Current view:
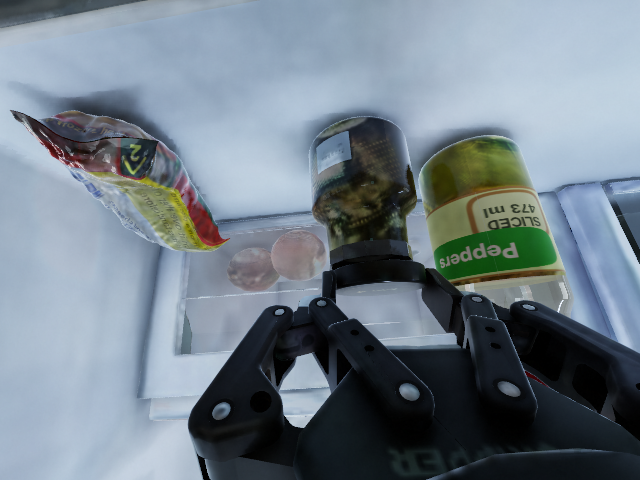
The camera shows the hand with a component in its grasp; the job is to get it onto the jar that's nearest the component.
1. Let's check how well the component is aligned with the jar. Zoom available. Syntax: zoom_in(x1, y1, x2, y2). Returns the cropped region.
zoom_in(310, 200, 460, 350)
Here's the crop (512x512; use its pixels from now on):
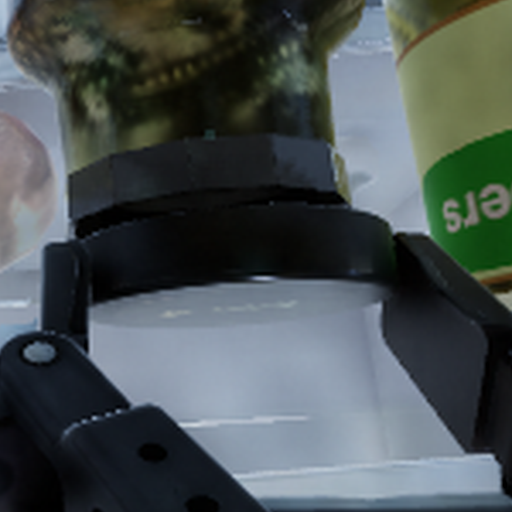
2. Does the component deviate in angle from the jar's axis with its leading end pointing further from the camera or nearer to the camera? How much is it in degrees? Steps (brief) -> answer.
If it were straight, the component would be seen about 80° from end-on
It's seen about 78° from end-on
Its back end leans 80 - 78 = 2° nearer to the camera, so its leading end points further from the camera
Final answer: further, 2°
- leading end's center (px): [224, 244]
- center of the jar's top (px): [204, 222]
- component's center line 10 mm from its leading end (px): [230, 297]
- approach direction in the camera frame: [-0.06, -0.95, 0.31]
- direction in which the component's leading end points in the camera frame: [-0.04, -0.94, 0.33]
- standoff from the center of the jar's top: 3.6 mm
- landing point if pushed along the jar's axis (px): [222, 225]
